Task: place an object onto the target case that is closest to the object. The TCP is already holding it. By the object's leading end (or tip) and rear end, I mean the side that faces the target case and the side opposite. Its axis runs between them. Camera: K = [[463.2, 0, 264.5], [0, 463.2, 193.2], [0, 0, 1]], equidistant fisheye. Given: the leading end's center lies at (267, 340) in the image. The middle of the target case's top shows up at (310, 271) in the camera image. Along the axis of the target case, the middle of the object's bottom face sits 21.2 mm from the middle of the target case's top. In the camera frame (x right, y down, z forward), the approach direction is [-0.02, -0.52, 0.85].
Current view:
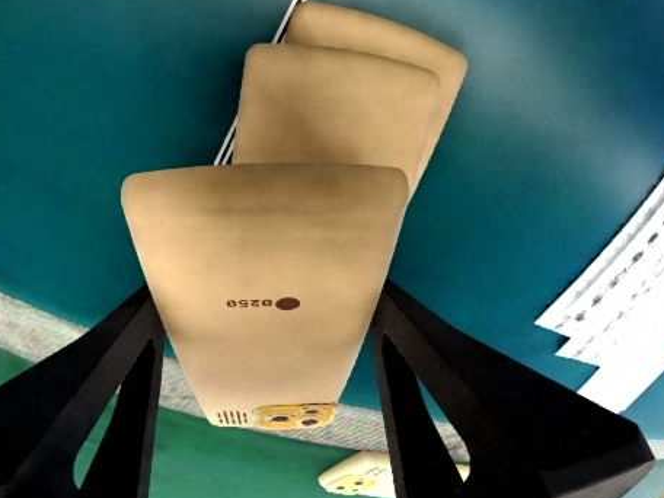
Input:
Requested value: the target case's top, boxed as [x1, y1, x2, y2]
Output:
[223, 62, 437, 389]
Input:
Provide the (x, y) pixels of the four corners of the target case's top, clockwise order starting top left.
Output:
(255, 62), (437, 87), (338, 389), (223, 385)
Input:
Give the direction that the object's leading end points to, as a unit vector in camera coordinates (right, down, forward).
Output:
[-0.02, -0.71, 0.70]
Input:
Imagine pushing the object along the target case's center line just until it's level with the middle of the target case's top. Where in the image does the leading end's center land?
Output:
(266, 290)
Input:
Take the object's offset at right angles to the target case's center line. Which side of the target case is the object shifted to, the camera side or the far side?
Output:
The far side, 7 mm.
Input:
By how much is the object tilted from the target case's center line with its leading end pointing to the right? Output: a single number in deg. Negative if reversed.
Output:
+1
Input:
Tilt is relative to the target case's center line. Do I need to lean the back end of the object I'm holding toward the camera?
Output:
Yes.
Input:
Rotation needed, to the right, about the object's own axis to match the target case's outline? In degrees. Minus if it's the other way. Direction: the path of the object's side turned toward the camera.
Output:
+8
